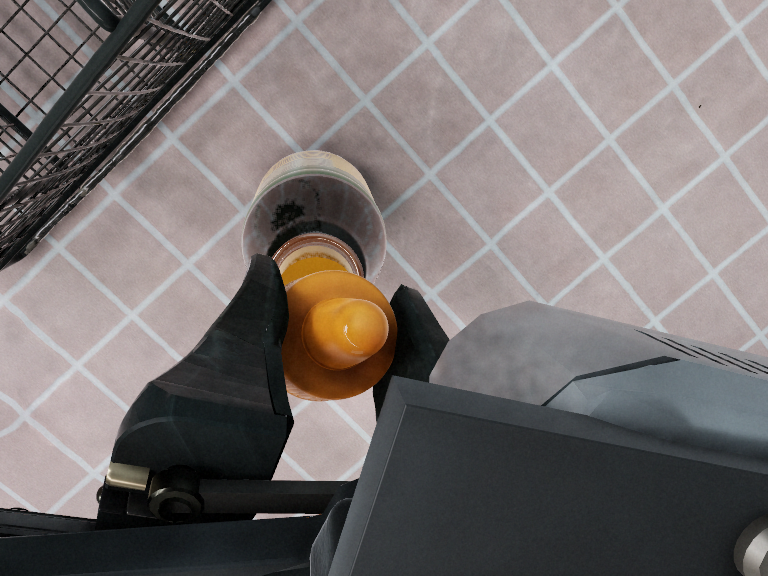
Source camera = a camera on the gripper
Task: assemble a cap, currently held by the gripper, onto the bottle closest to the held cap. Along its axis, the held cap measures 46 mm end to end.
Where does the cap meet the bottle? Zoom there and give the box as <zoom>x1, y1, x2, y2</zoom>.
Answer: <zoom>40, 146, 470, 576</zoom>
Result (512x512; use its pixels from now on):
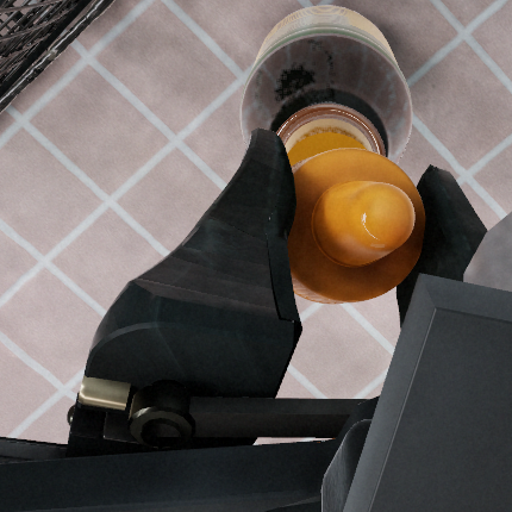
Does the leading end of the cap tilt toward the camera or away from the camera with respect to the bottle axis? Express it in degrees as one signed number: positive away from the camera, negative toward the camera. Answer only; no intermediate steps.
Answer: 22.4
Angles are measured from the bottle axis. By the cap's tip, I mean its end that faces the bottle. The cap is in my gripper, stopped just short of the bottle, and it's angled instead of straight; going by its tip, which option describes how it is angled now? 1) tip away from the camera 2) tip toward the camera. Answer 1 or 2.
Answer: 1
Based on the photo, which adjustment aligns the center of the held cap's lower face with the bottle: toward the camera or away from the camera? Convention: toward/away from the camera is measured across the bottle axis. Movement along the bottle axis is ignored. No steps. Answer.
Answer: Away
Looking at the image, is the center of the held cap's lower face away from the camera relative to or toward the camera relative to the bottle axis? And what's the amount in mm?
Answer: Toward, 2 mm
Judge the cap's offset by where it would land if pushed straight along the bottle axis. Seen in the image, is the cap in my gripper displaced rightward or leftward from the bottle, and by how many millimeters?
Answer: Rightward, 1 mm
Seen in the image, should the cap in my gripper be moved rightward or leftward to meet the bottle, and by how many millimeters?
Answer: Leftward, 1 mm
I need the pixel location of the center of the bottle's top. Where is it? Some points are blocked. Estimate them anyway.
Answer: (328, 181)
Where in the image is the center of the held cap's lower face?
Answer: (333, 228)
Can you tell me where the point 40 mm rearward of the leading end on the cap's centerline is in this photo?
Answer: (377, 218)
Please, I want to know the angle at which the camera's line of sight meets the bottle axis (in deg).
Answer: 17.3°
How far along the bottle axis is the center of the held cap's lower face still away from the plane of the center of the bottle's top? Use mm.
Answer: 39 mm
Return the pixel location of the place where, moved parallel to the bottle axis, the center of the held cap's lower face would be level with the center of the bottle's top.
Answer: (331, 174)
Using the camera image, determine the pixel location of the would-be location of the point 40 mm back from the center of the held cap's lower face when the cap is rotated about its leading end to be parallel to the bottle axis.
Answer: (336, 310)
